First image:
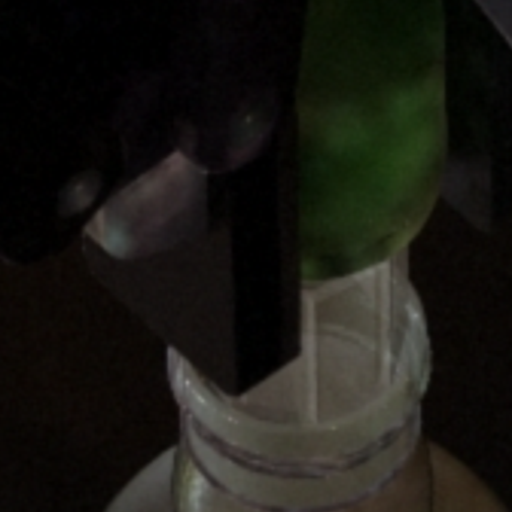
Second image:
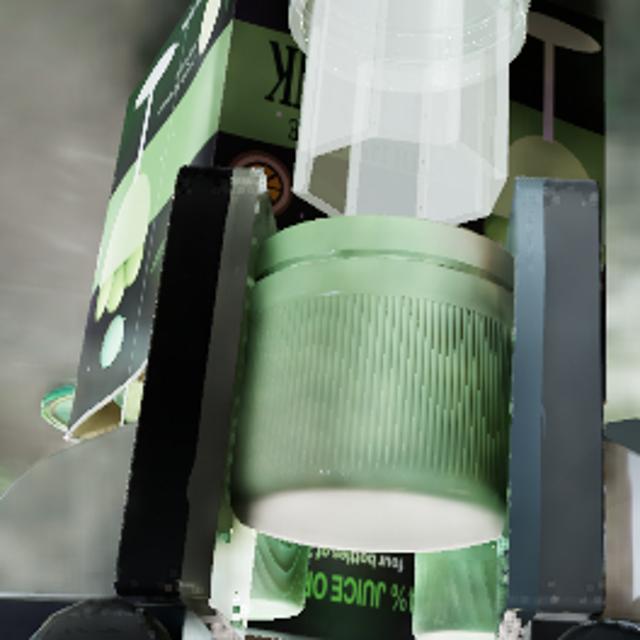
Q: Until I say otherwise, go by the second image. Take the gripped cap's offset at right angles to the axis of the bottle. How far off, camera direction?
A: 1.9 mm too far from the camera.

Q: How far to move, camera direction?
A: 1.9 mm toward the camera.

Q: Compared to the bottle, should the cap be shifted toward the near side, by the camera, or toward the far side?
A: Toward the near side, 1.9 mm.
